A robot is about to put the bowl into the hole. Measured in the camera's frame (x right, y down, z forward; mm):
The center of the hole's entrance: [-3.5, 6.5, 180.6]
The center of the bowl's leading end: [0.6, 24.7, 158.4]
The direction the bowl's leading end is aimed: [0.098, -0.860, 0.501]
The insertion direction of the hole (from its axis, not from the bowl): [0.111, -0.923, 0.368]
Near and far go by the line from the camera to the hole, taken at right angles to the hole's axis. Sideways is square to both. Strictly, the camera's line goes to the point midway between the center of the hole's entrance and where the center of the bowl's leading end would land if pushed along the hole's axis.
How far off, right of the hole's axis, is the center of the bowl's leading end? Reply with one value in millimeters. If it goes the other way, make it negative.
6.3
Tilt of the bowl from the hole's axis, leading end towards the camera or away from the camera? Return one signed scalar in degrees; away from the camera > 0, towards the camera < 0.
8
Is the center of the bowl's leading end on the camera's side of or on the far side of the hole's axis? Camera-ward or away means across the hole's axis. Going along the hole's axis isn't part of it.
camera's side
